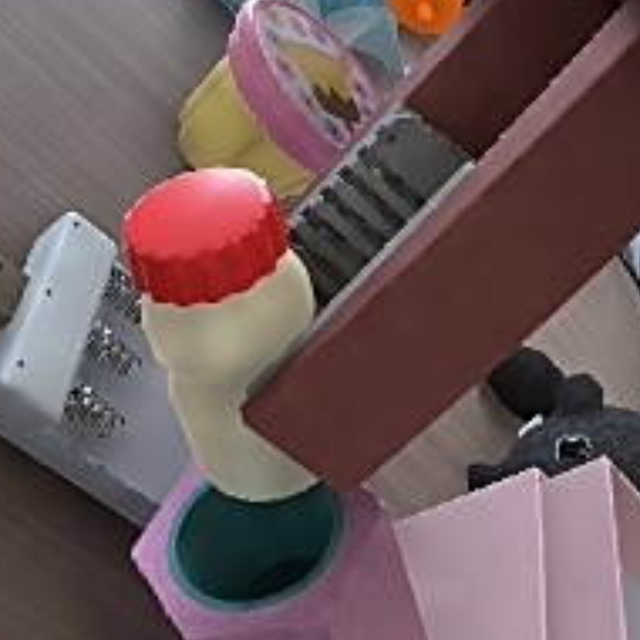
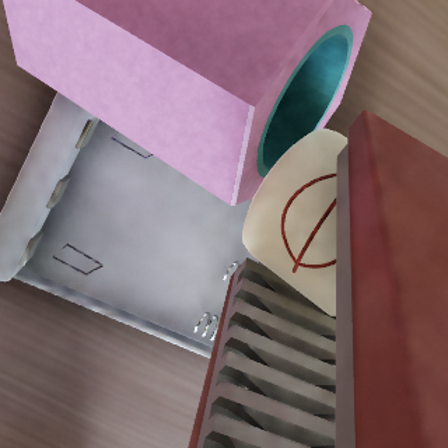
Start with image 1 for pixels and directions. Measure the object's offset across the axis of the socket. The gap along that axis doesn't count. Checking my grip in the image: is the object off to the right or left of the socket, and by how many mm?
Right, 8.2 mm
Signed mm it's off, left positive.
-8.2 mm
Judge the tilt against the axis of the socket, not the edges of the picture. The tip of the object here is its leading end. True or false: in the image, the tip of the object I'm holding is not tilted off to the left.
False
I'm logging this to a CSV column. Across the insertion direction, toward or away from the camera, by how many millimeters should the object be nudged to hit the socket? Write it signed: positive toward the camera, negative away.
10.0
